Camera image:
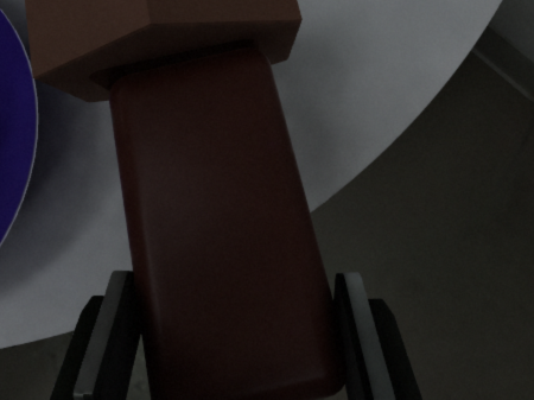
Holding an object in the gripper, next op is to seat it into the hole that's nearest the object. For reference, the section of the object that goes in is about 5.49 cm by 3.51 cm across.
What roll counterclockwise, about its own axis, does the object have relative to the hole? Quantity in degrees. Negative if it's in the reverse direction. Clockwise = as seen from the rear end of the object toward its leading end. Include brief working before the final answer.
Across its leading end, its midline runs from (124, 85) to (256, 55)
Matched to the hole, that would run from (124, 84) to (256, 55)
So it's rolled about 1° counterclockwise
Answer: 1
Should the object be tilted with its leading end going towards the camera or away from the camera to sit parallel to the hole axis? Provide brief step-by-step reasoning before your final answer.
If it were straight, the object would be seen about 76° from end-on
It's seen about 73° from end-on
Its rear end leans 76 - 73 = 3° towards the camera, so its leading end points away from the camera
Answer: Towards
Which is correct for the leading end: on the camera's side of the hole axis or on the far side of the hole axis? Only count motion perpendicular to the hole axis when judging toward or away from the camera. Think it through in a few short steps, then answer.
Leading end at (190, 70), hole at (178, 68)
Gap along the axis ≈ 3.0 mm
Pushed straight in, it lands at (188, 62)
Its miss has a component of 4.1 px towards the camera
Scale that way ≈ 0.69 px/mm
Offset = 4.1 / 0.69 = 5.9 mm
Answer: Camera's side
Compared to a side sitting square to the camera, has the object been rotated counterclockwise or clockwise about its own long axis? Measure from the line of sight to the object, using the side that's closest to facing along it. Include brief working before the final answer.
Across its leading end, its midline runs from (124, 85) to (256, 55)
Square to the camera, that would run from (123, 83) to (255, 56)
So it's rolled about 5° counterclockwise
Answer: Counterclockwise
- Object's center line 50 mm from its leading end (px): (219, 215)
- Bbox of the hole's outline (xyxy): [80, 35, 259, 94]
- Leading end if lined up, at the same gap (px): (180, 76)
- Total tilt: 3°
